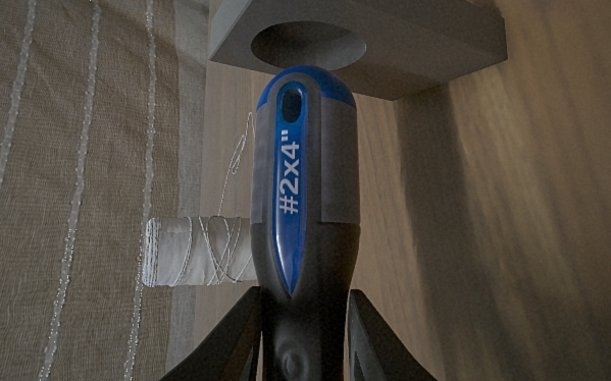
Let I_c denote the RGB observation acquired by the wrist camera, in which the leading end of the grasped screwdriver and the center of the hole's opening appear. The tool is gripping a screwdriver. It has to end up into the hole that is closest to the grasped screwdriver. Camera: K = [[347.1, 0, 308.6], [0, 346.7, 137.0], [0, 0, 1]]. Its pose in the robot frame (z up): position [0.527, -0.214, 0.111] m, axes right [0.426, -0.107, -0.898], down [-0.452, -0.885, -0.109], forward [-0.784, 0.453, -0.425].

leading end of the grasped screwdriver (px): (306, 73)
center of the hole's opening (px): (307, 50)
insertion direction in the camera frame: [0.03, -0.98, 0.20]
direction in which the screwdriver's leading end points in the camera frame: [0.01, -0.95, 0.31]
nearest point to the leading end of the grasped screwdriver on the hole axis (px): (307, 65)
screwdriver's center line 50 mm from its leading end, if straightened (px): (302, 218)
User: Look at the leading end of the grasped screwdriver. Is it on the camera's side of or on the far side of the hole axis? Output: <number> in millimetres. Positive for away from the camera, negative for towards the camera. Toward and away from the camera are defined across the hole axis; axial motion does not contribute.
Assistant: 7
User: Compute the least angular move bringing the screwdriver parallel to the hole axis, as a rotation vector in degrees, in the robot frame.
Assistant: [2, -1, -6]
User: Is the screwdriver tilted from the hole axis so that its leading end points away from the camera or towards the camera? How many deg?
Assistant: away, 6.6°
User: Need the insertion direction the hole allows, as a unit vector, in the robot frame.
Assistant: [0.30, 0.95, 0.00]
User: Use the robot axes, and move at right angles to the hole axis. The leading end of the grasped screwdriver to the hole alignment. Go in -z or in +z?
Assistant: +z
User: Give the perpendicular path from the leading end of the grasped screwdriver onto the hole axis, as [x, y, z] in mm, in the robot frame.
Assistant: [5.9, -1.8, 2.6]
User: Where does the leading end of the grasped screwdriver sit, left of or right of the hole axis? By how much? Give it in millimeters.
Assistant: 0 mm
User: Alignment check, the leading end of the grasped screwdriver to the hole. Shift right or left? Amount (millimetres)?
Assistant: 0 mm
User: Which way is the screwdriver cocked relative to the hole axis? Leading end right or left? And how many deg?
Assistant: left, 0.9°
